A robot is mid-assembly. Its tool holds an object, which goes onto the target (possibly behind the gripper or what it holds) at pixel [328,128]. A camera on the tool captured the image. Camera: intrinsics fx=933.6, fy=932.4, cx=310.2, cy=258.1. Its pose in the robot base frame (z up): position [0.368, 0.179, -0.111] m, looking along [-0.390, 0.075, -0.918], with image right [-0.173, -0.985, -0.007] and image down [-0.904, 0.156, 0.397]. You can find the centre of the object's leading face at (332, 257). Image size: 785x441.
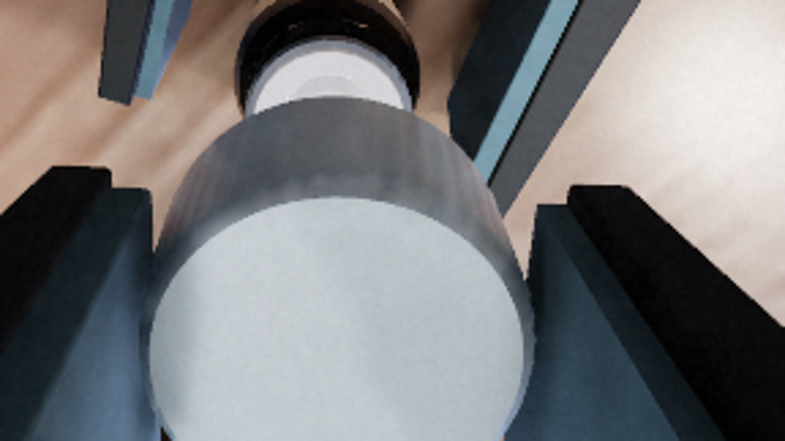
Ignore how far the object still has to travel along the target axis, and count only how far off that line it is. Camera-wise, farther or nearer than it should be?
Farther

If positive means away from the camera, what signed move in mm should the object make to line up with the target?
-2.1 mm

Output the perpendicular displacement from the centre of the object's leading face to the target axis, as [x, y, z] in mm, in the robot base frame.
[2.0, -0.4, 0.0]

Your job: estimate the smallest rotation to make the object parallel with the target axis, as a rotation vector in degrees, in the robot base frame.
[1, 4, 0]

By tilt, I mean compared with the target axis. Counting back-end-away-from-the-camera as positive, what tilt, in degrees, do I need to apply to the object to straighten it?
-4 degrees

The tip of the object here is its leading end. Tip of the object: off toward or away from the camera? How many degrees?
Toward, 4°

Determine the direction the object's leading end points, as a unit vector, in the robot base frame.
[0.06, -0.01, -1.00]
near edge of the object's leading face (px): (325, 94)
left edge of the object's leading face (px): (164, 264)
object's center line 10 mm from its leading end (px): (334, 321)
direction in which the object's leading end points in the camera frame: [0.01, -0.46, 0.89]
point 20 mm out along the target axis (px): (331, 187)
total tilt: 4°
